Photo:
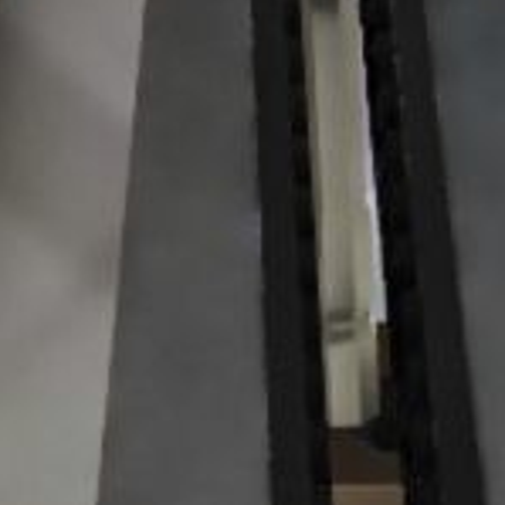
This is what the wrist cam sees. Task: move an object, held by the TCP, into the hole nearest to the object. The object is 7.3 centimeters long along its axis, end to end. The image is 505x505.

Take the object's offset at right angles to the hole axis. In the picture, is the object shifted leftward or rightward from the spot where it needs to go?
It's shifted leftward.

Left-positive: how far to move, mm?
-5 mm

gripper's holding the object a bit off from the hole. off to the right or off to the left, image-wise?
to the left

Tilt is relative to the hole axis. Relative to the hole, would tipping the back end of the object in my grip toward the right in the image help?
Yes

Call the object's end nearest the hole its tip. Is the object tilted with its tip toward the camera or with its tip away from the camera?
It's tilted 14° with its tip toward the camera.

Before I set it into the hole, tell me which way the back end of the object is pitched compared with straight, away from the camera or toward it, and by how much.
Away from the camera by 14°
